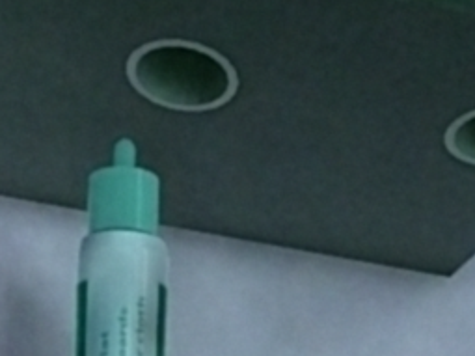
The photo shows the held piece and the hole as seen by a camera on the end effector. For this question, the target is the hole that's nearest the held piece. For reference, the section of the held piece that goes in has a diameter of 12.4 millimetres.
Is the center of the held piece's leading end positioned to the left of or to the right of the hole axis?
left

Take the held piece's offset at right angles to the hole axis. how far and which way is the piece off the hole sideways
8.0 mm left

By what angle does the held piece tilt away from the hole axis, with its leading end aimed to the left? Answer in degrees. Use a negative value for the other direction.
8

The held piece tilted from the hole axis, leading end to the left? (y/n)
yes
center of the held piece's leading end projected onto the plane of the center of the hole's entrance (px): (137, 70)
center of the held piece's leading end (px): (125, 139)
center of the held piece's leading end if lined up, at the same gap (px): (169, 147)
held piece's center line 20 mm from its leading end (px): (121, 251)
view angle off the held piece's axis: 66°
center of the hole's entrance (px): (181, 77)
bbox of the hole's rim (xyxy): [135, 46, 228, 105]

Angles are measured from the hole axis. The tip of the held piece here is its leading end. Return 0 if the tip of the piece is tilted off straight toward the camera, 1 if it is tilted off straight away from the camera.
0

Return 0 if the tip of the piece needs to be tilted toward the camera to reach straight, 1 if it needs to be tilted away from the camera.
1
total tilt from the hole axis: 10°
